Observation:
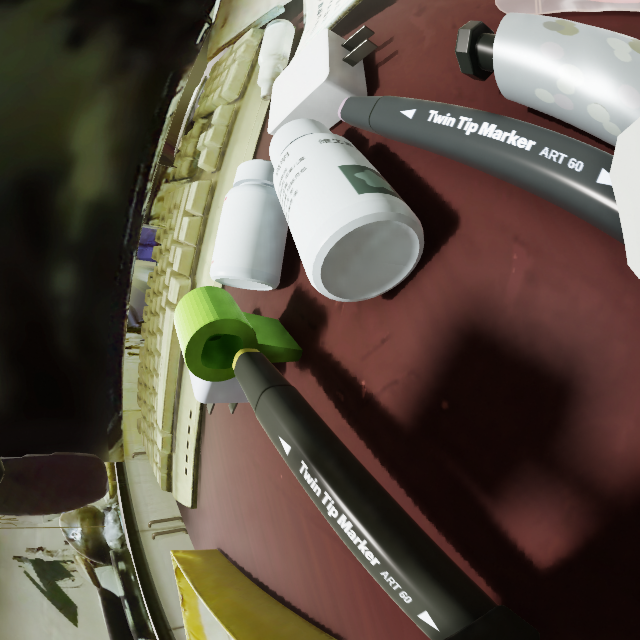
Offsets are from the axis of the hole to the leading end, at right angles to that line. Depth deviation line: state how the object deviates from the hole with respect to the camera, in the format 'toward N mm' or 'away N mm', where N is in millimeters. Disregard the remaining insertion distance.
away 7.6 mm

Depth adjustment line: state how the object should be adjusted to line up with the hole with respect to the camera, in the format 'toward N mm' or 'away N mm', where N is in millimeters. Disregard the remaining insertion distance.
toward 7.6 mm

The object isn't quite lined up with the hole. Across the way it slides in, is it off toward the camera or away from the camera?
away

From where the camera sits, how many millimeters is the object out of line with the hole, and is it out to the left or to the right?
6.7 mm, to the right

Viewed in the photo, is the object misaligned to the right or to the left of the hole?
Right

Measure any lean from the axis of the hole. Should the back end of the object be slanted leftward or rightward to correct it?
It should be slanted leftward.

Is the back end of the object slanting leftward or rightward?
It slants rightward.
